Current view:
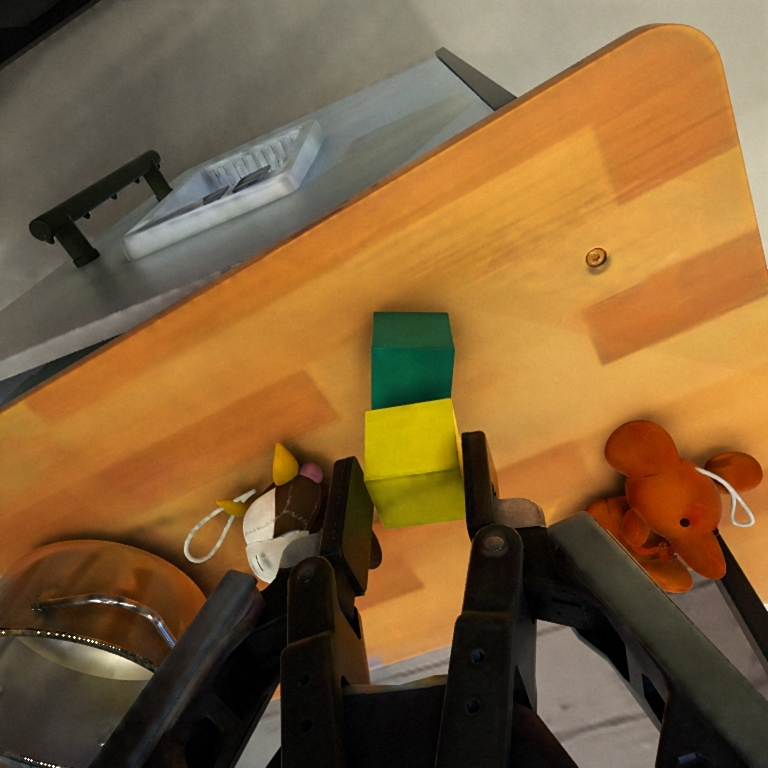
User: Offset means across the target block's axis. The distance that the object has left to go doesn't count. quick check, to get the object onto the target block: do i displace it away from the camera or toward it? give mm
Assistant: toward the camera, 11.4 mm

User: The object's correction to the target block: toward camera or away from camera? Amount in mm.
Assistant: Toward camera, 11.4 mm.

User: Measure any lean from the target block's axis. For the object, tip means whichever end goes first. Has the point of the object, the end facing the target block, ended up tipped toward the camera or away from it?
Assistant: Toward the camera

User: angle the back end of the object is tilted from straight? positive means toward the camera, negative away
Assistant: -12°

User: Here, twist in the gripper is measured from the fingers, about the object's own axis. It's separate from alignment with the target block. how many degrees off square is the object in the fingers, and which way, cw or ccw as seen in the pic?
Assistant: 5° cw

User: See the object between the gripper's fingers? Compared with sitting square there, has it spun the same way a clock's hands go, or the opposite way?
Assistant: It has spun the same way as a clock's hands, by 5°.

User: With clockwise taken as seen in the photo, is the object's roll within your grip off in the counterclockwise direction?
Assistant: No

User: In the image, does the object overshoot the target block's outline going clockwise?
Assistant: No.

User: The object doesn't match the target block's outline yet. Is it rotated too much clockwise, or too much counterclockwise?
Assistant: It's rotated too much counterclockwise.

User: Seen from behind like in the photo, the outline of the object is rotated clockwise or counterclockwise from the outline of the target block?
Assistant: counterclockwise
